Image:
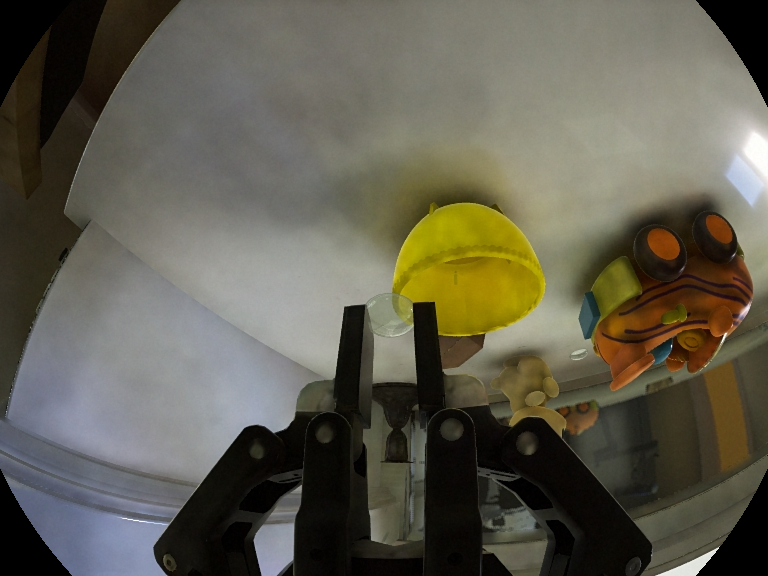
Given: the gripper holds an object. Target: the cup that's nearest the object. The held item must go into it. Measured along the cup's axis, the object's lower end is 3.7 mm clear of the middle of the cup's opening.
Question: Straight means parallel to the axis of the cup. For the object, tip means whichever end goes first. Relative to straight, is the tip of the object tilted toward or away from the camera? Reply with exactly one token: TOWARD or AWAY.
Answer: AWAY
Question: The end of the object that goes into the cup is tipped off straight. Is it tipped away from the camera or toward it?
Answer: away
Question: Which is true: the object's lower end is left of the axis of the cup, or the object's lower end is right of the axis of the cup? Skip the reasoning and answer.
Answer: left
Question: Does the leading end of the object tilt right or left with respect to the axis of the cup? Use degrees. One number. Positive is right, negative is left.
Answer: -3
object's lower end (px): [390, 311]
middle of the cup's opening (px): [470, 303]
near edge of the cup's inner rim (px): [477, 257]
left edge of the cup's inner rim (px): [398, 307]
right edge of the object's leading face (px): [417, 308]
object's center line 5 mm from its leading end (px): [389, 321]
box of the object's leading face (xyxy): [363, 290, 417, 329]
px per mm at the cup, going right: 2.7
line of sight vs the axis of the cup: 60°
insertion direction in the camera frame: [0.05, -0.83, 0.56]
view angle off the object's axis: 44°
